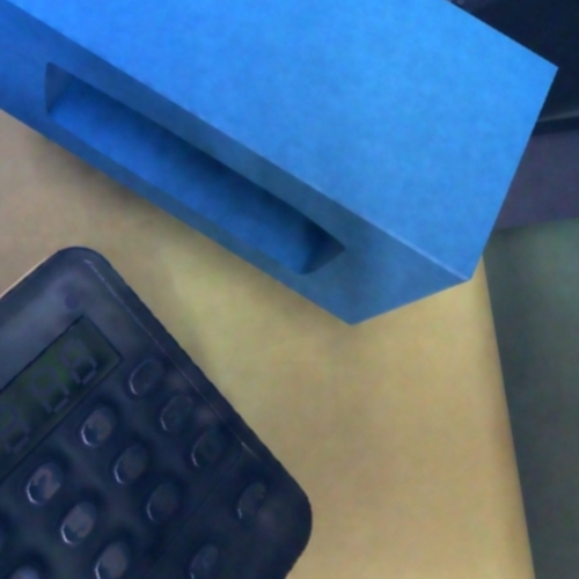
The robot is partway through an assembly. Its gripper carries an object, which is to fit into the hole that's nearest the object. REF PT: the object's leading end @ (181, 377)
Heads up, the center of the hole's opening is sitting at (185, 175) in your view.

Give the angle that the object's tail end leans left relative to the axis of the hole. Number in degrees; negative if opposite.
13.6
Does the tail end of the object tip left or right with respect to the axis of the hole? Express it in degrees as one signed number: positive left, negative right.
13.6
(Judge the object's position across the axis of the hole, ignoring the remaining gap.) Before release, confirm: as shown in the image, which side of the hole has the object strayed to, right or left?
Right
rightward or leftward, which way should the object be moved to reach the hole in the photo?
leftward
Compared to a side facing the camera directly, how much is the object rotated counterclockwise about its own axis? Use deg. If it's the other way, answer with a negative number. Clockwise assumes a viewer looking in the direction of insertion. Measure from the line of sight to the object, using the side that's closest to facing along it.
-12.9
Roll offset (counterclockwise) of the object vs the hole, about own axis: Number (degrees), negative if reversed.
-10.5
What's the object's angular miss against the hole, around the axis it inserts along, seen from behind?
10.5 degrees clockwise
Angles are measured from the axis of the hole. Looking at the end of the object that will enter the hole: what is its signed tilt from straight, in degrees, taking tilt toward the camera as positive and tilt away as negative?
-10.1°
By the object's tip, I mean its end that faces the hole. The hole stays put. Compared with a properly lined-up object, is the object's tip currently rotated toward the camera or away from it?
The tip is rotated 10.1° away from the camera.
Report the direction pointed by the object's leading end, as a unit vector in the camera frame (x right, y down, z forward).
[0.64, -0.55, 0.54]
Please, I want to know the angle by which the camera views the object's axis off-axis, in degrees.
71.5
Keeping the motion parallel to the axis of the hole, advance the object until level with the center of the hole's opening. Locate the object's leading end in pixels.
(267, 223)
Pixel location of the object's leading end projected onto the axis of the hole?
(91, 322)
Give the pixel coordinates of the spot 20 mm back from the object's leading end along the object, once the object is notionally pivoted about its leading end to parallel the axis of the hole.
(126, 475)
